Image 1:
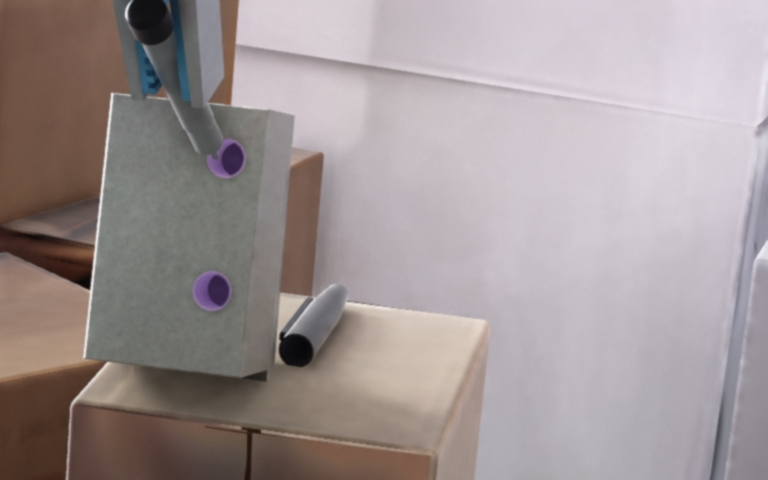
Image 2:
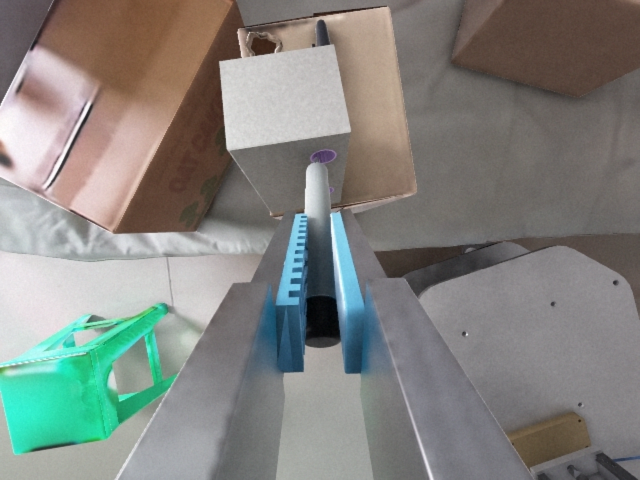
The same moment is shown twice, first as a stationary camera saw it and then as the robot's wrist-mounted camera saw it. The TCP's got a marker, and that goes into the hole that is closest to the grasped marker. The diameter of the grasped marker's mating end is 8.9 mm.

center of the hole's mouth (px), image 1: (226, 158)
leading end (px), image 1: (216, 158)
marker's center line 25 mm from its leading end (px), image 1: (195, 114)
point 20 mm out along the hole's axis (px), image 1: (211, 156)
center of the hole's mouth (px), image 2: (323, 157)
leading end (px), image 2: (316, 158)
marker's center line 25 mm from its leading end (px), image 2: (317, 195)
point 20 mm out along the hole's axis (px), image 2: (330, 198)
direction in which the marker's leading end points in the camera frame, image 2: [-0.02, -0.77, 0.64]
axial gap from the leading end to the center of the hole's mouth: 0 mm
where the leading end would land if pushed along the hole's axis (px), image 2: (316, 158)
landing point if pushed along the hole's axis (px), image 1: (216, 158)
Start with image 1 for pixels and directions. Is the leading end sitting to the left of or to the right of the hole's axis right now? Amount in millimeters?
3 mm left
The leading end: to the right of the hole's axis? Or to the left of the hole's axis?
left
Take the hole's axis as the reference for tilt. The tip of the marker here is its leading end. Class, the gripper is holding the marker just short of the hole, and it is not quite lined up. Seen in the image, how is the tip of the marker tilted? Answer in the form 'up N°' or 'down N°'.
down 29°
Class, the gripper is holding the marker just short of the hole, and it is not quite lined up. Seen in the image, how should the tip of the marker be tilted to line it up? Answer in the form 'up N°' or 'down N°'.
up 29°
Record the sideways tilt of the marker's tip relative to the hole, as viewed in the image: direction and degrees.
Right, 3°
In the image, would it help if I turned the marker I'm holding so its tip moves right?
No
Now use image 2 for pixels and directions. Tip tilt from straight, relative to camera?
28° away from the camera.
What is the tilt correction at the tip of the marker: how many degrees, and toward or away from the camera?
28° toward the camera
